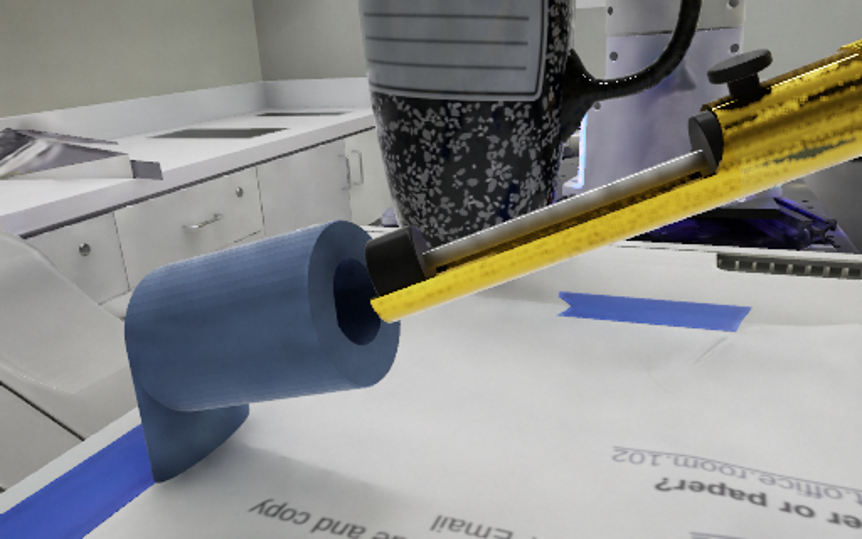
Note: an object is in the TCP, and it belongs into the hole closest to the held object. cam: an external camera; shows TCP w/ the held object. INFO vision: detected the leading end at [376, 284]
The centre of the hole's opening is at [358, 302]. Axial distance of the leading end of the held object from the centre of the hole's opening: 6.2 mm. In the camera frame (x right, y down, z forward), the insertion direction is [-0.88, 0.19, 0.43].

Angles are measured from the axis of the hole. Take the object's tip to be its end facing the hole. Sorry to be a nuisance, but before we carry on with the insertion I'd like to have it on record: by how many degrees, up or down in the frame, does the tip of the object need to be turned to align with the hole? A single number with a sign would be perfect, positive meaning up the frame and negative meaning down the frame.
+8.4°

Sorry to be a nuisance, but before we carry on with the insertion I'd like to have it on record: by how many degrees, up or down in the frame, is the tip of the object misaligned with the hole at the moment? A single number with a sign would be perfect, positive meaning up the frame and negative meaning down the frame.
-8.4°

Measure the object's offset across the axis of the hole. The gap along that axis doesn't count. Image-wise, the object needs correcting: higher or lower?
Lower

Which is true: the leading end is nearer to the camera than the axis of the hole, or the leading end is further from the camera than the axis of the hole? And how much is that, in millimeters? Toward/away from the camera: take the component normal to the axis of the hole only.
nearer, 2 mm

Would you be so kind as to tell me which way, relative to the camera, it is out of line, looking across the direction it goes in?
Toward the camera

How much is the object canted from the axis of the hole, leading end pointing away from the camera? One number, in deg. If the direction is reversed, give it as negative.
-13.1

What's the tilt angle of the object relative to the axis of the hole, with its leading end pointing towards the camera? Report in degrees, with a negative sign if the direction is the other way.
13.1

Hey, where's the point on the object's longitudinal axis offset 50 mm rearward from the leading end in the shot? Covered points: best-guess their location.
[613, 196]

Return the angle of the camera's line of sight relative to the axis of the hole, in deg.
58.3°

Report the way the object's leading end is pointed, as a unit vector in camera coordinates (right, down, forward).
[-0.92, 0.34, 0.21]

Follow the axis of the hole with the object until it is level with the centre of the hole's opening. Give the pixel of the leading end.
[351, 289]

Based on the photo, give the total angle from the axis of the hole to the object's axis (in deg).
15.6°
